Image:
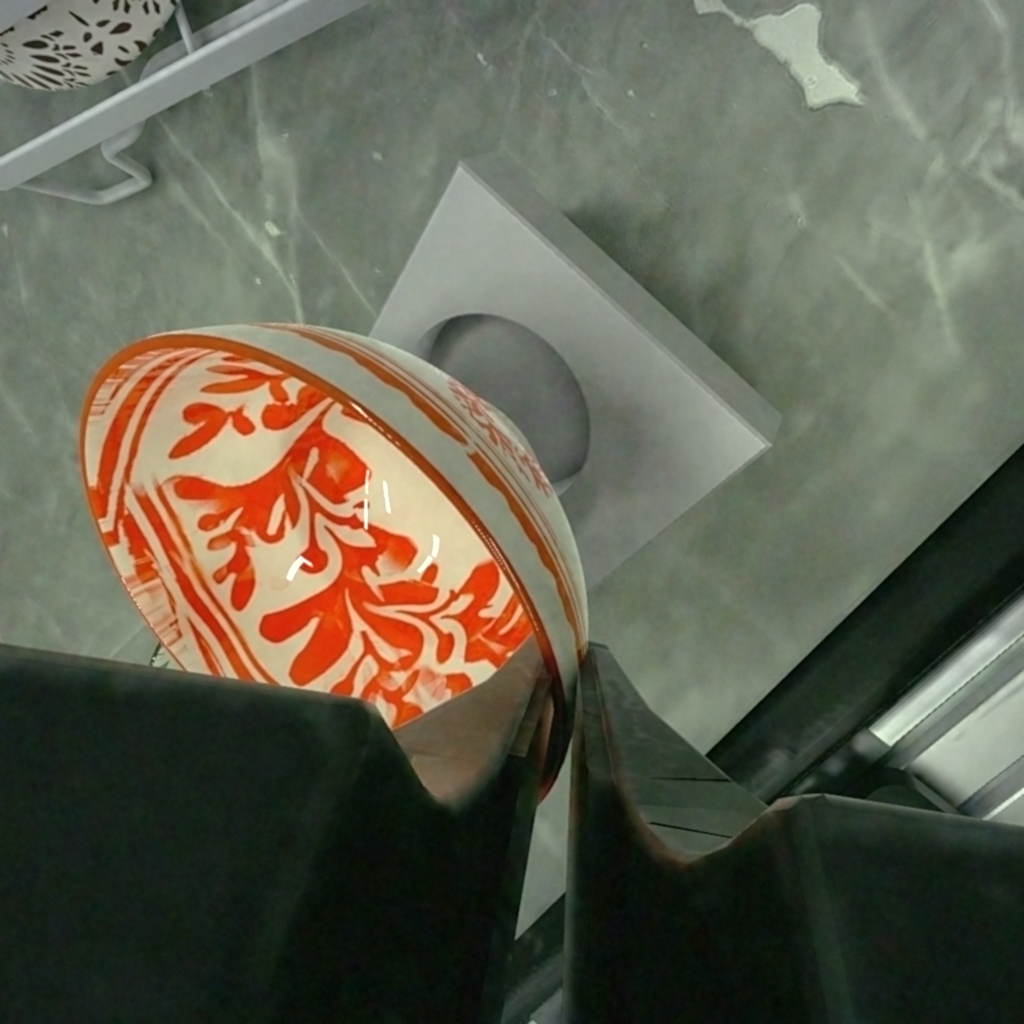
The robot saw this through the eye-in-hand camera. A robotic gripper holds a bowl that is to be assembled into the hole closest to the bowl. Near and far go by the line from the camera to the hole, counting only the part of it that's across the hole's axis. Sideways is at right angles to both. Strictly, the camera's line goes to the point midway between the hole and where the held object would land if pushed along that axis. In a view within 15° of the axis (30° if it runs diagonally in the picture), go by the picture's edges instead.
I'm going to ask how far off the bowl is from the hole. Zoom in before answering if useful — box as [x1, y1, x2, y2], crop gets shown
[190, 210, 690, 710]
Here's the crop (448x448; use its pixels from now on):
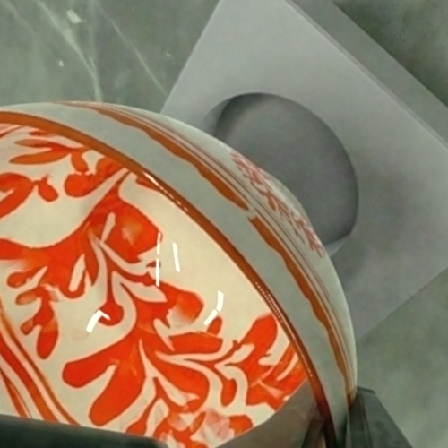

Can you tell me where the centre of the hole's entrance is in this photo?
(270, 185)

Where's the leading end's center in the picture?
(245, 235)

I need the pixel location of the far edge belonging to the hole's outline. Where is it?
(220, 232)

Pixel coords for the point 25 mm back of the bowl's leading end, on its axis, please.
(196, 279)

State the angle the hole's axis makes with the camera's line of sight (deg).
37°

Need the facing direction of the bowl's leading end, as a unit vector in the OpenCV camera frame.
[0.47, -0.51, 0.73]

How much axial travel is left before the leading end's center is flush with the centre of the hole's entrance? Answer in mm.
8.3 mm

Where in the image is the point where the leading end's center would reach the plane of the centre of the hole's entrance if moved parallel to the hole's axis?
(258, 222)

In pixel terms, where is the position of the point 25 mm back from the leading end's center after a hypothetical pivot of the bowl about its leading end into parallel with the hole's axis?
(199, 278)

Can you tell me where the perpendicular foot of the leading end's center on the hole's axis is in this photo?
(256, 197)

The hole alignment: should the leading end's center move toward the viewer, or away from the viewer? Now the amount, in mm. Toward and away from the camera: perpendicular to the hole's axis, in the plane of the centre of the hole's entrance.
Toward, 12.4 mm

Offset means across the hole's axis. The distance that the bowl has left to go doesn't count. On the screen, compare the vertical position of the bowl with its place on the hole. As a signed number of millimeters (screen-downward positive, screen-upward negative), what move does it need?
-5.6 mm

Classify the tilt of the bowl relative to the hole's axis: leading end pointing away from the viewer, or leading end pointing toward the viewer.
Toward

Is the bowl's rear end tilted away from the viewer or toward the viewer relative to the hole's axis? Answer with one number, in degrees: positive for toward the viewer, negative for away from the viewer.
-3
